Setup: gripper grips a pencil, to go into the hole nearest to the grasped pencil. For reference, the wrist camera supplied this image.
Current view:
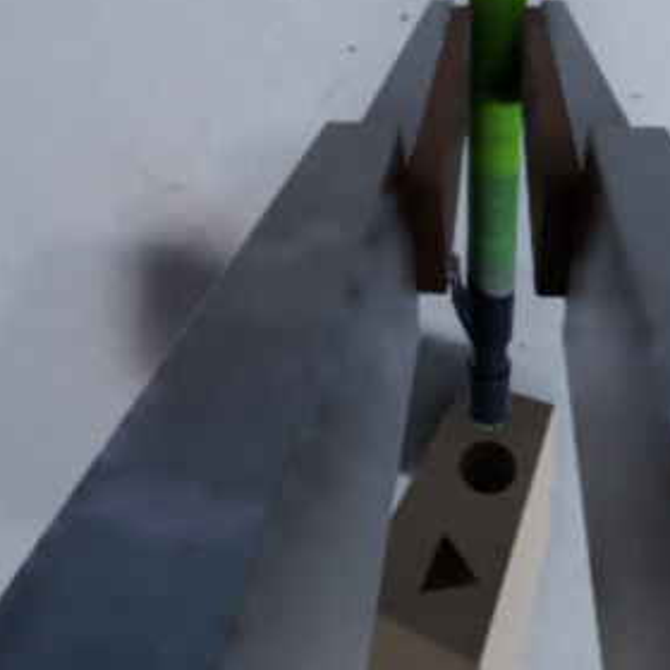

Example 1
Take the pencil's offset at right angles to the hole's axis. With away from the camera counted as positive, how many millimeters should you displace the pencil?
5.7 mm
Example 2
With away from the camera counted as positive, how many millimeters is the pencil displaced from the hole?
-5.7 mm
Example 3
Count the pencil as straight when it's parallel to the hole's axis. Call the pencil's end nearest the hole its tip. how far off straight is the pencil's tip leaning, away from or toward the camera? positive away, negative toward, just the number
+6°
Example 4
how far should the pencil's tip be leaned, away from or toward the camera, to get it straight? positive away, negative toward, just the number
-6°
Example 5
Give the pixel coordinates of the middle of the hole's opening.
[487, 466]
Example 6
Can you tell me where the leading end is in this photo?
[488, 409]
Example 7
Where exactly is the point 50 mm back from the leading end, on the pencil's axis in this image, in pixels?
[492, 201]
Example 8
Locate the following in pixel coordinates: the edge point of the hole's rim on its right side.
[516, 467]
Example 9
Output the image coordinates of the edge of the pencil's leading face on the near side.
[487, 429]
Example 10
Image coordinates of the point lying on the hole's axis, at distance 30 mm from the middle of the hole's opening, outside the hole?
[489, 353]
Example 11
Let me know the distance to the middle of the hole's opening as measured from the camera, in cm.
14.4 cm
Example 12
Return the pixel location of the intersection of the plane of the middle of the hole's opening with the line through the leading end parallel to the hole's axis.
[486, 489]
